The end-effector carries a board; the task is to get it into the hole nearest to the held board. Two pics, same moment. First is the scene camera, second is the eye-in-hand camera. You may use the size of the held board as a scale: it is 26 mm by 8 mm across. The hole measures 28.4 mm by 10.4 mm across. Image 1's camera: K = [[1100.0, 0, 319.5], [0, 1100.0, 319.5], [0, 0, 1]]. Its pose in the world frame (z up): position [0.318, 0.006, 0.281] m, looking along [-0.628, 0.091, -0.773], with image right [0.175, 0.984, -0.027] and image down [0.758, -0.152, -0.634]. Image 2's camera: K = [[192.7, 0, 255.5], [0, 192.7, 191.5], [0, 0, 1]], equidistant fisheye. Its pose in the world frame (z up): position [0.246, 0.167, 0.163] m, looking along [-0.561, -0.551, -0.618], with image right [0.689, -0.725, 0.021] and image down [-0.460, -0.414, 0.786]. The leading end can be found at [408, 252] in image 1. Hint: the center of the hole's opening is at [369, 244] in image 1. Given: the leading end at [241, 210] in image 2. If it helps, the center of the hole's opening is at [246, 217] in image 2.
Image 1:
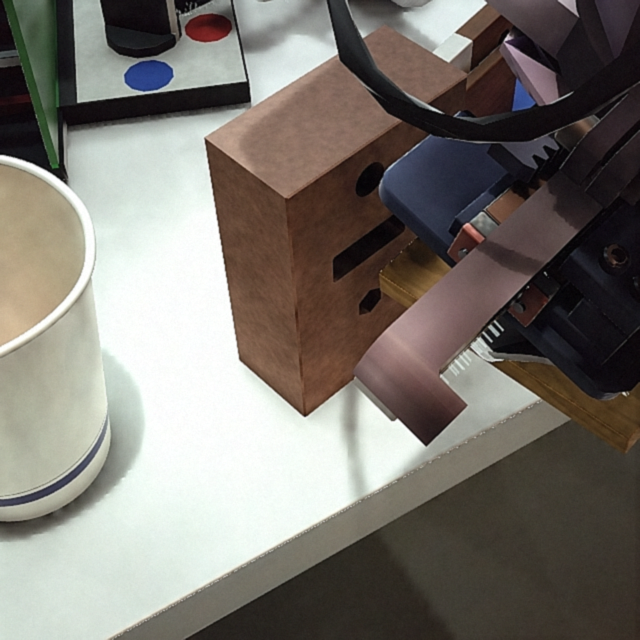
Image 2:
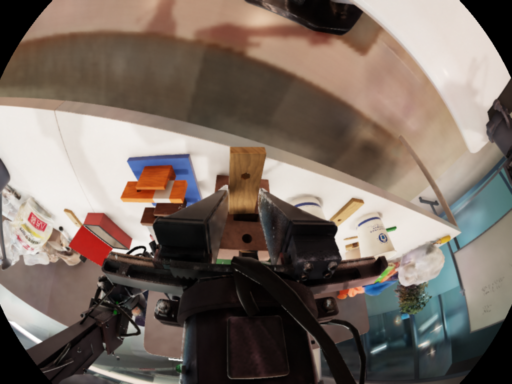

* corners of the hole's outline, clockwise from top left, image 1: [332, 258], [405, 205], [405, 230], [333, 283]
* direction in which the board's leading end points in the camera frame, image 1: [-0.73, -0.52, 0.44]
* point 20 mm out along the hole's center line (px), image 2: [249, 206]
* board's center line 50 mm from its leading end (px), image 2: [244, 177]
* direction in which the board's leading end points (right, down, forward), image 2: [-0.12, 0.62, 0.78]
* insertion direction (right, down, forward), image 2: [-0.18, 0.61, 0.77]
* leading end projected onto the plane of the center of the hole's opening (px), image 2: [240, 214]
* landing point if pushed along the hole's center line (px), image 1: [387, 236]
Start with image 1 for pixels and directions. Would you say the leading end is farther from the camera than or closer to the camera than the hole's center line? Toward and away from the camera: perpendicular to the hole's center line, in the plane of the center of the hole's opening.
farther
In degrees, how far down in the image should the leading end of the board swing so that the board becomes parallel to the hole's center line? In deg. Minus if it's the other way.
-3
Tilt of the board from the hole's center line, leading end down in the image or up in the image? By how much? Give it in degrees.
down, 3°
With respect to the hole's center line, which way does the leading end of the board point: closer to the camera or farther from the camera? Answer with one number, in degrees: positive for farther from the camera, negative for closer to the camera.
-2
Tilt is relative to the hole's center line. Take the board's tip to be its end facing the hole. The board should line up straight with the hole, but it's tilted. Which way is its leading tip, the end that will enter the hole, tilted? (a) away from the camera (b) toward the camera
b
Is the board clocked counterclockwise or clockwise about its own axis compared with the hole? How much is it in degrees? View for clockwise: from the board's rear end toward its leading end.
counterclockwise, 5°
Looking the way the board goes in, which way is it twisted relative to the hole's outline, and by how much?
Counterclockwise, 5°
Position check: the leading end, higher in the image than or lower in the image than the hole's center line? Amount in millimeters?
higher, 4.6 mm
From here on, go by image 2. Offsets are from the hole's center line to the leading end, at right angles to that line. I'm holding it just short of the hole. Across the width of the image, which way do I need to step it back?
To the right.
